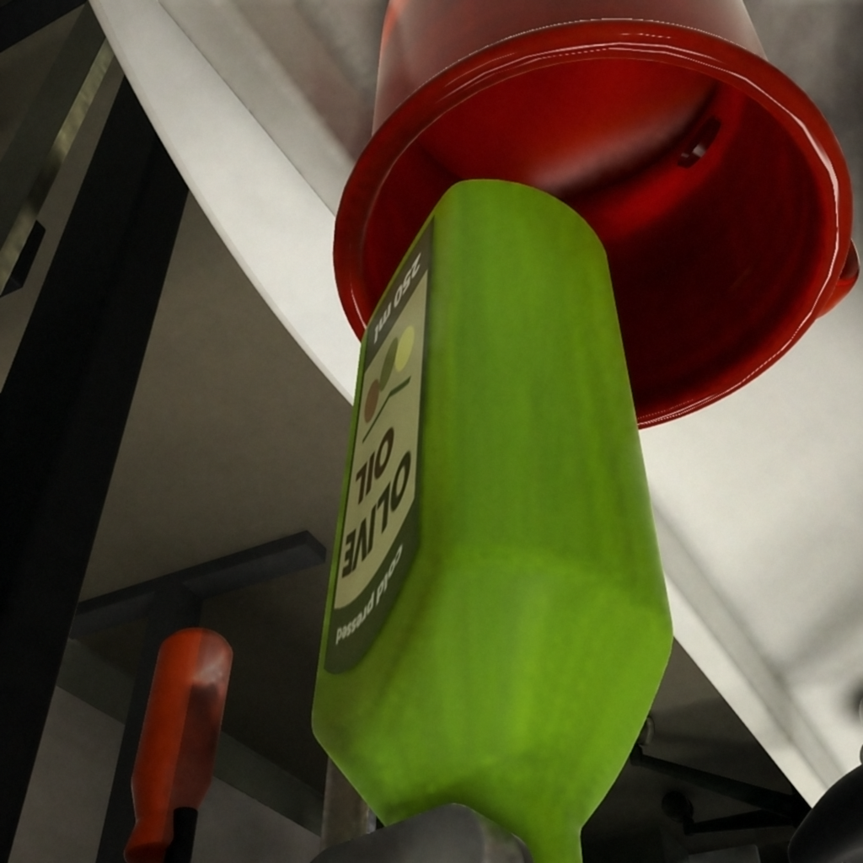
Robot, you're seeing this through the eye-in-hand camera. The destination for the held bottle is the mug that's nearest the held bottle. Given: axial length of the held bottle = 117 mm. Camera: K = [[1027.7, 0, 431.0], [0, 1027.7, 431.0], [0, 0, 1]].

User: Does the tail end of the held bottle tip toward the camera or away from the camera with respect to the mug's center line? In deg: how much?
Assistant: toward, 8°

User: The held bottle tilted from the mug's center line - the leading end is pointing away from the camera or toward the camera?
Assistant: away

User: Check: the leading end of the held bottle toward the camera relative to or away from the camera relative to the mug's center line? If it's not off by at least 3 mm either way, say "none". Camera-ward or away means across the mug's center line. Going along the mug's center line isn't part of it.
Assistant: toward

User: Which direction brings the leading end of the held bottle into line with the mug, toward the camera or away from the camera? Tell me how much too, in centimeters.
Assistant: away, 0.9 cm

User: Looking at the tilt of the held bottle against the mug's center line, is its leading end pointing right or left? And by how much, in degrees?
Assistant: 0°

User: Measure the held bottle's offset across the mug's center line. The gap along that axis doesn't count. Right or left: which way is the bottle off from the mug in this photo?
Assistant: It's off to the left.

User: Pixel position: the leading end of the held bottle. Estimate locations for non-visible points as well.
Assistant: (478,295)

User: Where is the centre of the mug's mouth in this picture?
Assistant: (584,274)

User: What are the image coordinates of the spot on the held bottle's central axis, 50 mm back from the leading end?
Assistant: (480,511)

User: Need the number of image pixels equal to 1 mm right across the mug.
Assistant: 5.7

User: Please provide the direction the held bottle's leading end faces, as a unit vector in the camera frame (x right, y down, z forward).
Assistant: [0.03, -0.66, 0.75]

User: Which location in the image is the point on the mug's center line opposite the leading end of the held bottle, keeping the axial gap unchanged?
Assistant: (591,324)

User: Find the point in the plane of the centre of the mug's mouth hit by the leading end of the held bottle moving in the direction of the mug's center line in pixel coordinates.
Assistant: (476,246)

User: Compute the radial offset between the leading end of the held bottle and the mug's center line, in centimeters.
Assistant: 2.0 cm
